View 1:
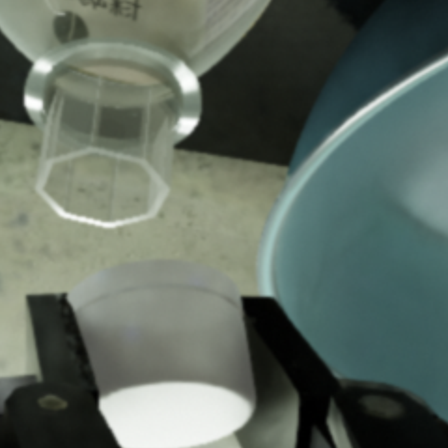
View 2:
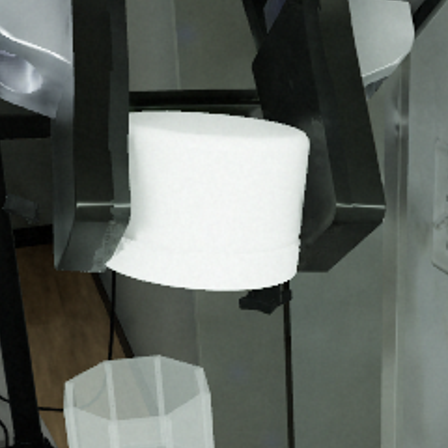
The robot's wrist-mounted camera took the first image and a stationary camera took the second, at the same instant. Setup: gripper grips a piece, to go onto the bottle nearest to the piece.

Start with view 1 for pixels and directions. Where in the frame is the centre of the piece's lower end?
(150, 305)

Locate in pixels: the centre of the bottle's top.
(100, 189)

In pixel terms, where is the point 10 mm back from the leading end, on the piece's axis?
(156, 360)

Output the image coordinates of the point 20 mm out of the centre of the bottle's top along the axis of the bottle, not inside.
(89, 287)

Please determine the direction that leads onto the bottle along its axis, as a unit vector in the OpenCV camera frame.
[0.17, -0.81, 0.56]

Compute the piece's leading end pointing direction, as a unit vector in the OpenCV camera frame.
[0.01, -0.80, 0.60]

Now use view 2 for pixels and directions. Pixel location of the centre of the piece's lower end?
(195, 260)

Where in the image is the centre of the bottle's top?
(134, 387)

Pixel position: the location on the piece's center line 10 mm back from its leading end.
(202, 193)

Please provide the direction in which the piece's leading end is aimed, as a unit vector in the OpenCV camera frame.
[-0.07, 0.95, 0.31]

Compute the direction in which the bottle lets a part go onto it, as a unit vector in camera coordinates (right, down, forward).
[0.08, 0.92, 0.38]

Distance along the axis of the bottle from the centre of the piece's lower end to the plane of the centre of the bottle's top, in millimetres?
20 mm

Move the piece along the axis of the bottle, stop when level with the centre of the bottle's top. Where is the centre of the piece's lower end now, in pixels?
(203, 383)

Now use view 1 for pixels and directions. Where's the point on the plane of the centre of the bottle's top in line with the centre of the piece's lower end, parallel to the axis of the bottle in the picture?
(157, 205)

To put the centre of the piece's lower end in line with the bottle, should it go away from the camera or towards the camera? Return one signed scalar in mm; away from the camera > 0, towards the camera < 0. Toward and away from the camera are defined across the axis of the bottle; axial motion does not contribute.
-3

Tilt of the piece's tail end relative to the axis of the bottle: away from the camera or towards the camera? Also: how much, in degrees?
1 deg towards

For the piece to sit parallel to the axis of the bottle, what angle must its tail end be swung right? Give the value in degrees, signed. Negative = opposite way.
-10

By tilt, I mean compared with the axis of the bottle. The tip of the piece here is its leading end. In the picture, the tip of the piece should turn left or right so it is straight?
right

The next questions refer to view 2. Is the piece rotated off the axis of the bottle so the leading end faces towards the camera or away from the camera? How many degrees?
4 deg towards

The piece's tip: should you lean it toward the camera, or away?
away
